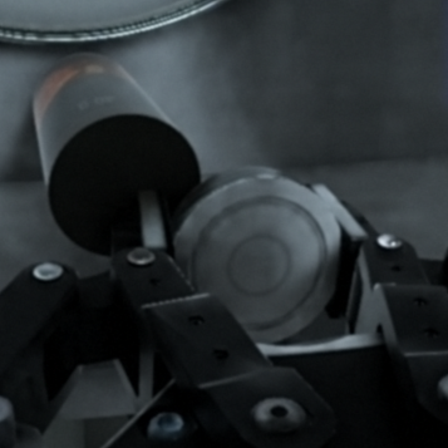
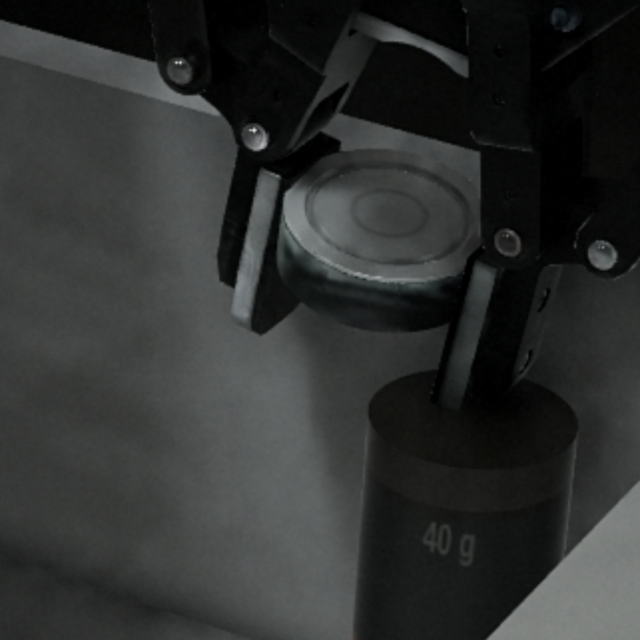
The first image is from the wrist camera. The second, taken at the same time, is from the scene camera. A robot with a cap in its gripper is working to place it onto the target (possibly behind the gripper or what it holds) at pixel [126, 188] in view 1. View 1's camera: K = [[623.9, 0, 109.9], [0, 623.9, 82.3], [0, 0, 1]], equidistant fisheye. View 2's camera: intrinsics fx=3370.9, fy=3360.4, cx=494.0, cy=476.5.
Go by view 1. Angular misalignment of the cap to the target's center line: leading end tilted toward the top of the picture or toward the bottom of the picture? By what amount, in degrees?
10° down
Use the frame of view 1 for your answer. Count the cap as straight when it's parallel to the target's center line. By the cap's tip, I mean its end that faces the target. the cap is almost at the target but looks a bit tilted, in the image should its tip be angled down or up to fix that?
its tip should be angled up.
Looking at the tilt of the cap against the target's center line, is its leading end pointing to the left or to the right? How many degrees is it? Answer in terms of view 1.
8° right
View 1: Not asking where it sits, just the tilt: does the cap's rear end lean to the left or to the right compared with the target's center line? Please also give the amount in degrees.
8° left
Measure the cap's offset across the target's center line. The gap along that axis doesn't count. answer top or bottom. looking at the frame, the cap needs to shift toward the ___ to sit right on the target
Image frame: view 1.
top
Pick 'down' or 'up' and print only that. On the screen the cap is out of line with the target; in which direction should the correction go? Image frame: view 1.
up
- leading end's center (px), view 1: (246, 248)
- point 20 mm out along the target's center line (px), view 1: (142, 222)
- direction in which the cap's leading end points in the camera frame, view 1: [-0.02, -0.06, 1.00]
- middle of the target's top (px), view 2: (472, 417)
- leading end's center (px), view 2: (381, 265)
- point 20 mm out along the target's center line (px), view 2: (481, 324)
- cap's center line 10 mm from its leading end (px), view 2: (387, 224)
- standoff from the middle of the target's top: 21.6 mm
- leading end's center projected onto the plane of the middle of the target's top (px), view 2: (373, 364)
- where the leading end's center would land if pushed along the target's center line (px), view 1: (218, 211)
